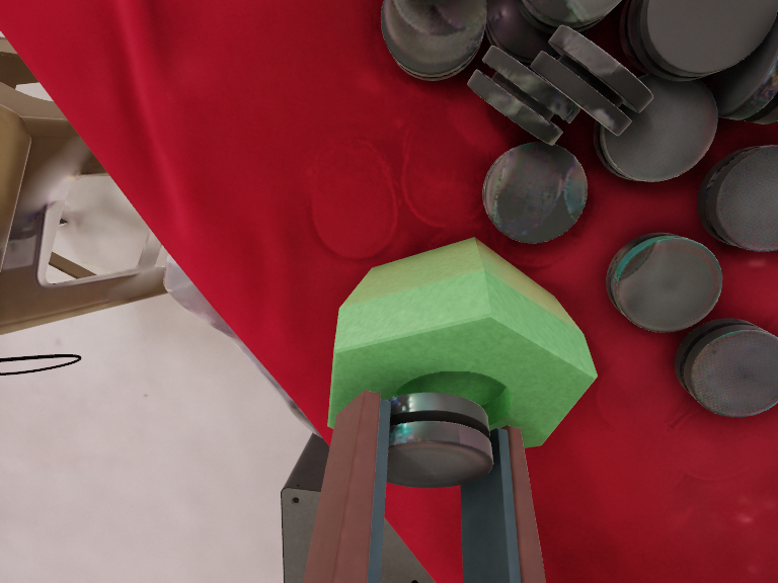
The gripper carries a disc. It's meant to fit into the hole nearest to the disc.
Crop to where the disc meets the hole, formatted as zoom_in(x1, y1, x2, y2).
zoom_in(220, 243, 560, 583)
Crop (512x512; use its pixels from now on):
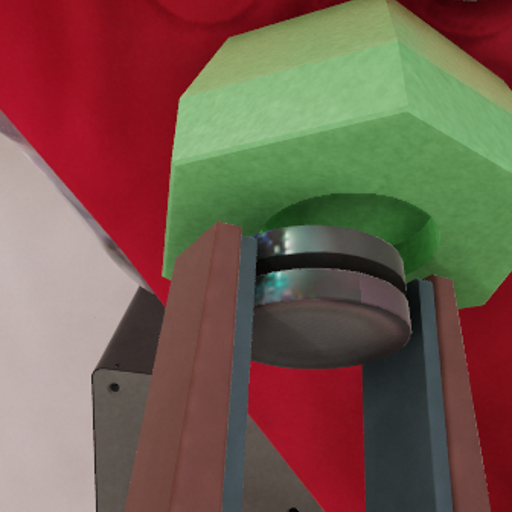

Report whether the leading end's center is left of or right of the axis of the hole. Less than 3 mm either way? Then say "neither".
left

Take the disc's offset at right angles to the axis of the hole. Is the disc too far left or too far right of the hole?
left

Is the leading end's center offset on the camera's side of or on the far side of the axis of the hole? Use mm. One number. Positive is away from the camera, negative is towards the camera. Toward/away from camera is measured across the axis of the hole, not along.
-5.9

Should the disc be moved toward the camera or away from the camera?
away from the camera

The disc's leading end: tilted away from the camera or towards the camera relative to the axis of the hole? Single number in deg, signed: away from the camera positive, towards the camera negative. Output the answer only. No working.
-3.3

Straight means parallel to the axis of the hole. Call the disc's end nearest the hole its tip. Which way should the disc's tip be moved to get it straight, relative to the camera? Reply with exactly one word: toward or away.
away

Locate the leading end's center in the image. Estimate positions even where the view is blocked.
[311, 267]

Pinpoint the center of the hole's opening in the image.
[348, 244]

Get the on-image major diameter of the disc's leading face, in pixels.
182 px

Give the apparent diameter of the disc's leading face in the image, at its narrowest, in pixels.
80 px

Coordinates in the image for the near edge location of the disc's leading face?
[307, 223]

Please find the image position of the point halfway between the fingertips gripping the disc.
[313, 280]

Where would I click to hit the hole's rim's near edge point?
[347, 192]

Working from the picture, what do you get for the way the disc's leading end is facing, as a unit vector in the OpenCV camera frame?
[0.02, -0.76, 0.65]

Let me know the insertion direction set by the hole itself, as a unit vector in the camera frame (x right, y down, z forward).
[0.02, -0.72, 0.69]

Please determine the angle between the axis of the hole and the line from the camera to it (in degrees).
59.8°

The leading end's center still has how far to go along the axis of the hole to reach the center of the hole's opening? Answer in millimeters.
8.1 mm

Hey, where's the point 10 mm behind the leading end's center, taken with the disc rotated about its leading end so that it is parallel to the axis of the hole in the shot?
[313, 320]

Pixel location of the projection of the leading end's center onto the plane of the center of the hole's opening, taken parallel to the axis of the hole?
[310, 229]
